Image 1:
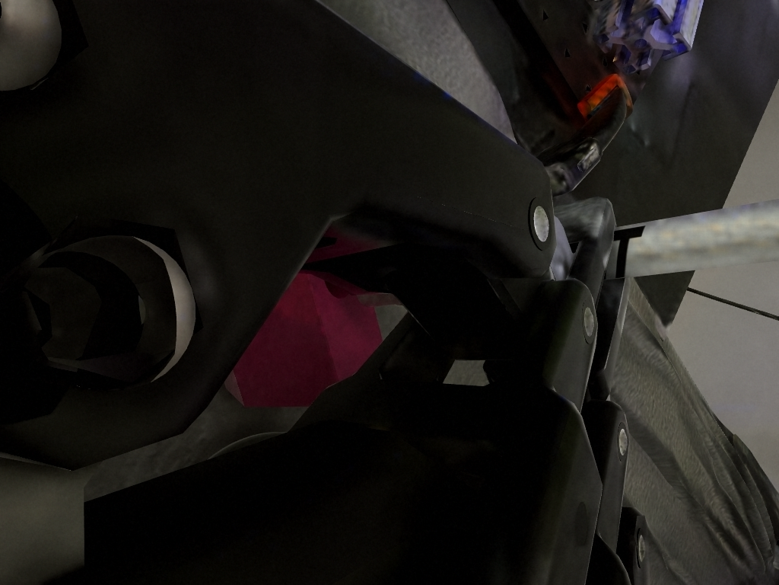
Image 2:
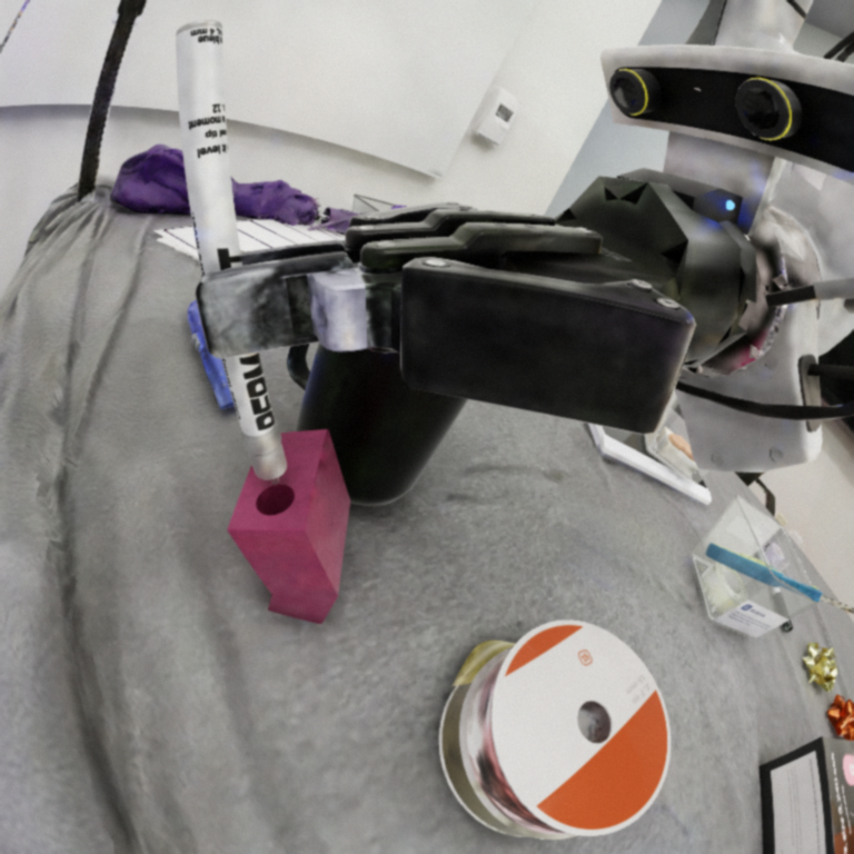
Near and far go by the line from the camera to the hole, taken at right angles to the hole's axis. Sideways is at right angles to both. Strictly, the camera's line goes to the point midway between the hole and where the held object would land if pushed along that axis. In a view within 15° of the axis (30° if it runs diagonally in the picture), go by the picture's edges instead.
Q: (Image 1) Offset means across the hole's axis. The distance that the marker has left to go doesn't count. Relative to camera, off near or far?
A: Far
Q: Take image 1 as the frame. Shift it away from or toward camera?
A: Toward
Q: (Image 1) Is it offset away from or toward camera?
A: Away
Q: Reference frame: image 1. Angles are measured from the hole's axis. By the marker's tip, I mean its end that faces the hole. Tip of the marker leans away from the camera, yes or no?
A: Yes
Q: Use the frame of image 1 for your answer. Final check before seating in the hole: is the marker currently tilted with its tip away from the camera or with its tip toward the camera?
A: It is tilted with its tip 5° away from the camera.
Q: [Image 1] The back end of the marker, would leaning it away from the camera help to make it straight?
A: Yes
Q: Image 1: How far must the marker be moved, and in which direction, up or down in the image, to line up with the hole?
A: 5.2 mm up
